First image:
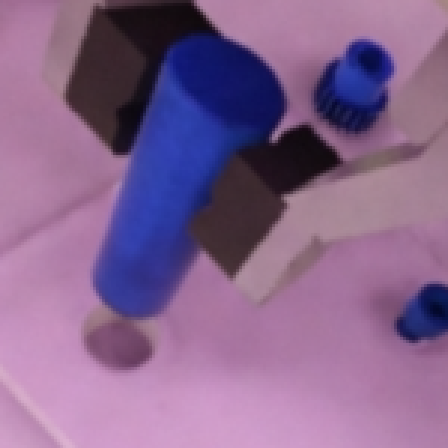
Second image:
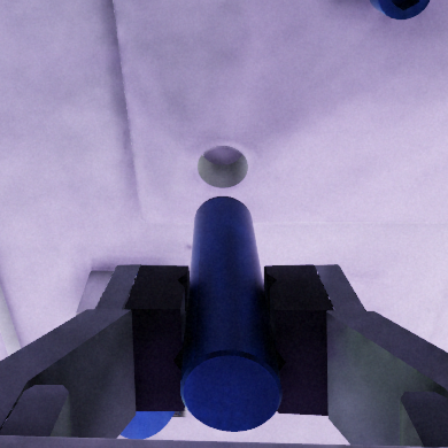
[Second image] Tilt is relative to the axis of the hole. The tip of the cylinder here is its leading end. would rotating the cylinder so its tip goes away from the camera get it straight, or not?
no

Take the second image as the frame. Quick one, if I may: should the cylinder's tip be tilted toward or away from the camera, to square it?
Toward
